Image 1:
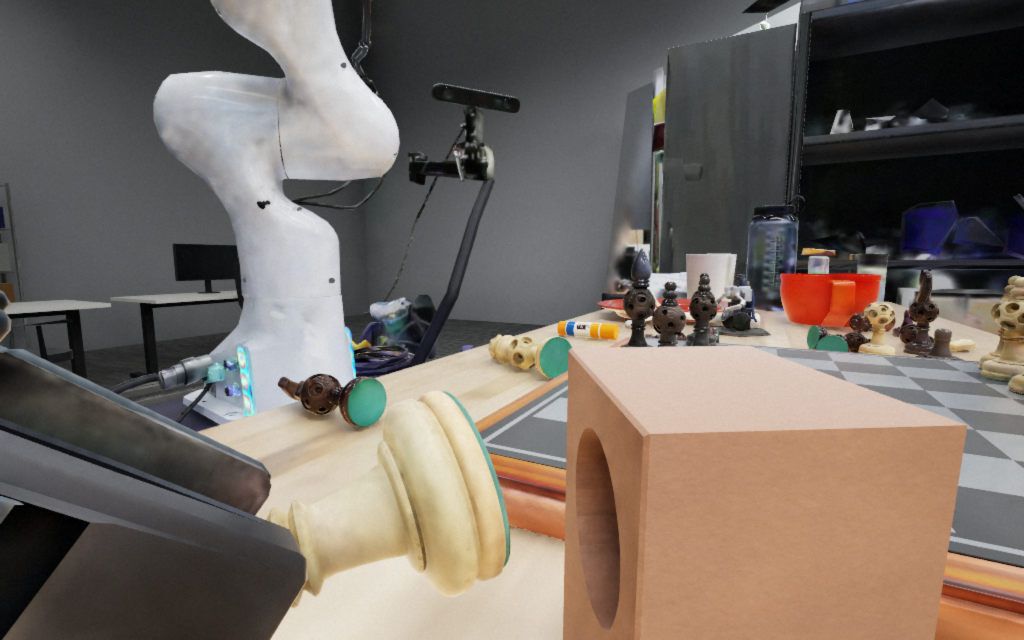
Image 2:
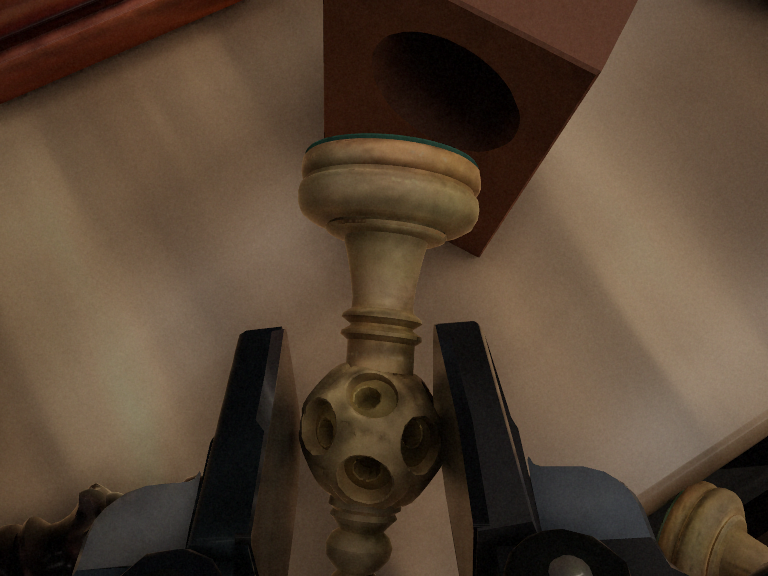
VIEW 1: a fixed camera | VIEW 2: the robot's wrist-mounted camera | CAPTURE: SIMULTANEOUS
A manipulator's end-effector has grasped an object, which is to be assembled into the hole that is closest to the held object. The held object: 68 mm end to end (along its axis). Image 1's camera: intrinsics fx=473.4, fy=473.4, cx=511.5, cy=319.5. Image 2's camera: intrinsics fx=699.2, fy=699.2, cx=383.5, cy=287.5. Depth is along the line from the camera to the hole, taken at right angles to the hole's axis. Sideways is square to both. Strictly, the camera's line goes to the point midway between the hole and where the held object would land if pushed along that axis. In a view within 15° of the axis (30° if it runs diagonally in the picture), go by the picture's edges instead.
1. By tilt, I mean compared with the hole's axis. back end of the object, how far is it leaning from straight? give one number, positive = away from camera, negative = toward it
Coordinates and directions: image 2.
+7°
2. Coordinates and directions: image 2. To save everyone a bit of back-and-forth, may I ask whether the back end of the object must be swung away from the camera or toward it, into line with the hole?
Toward
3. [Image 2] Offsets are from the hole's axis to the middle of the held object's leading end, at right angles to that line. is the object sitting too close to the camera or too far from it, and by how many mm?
too close to the camera, 8 mm
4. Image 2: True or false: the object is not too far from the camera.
True
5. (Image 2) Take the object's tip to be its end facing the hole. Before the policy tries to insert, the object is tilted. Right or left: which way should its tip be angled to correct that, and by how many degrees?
Right, 25 degrees
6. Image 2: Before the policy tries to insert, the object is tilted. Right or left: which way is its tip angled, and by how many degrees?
Left, 25 degrees
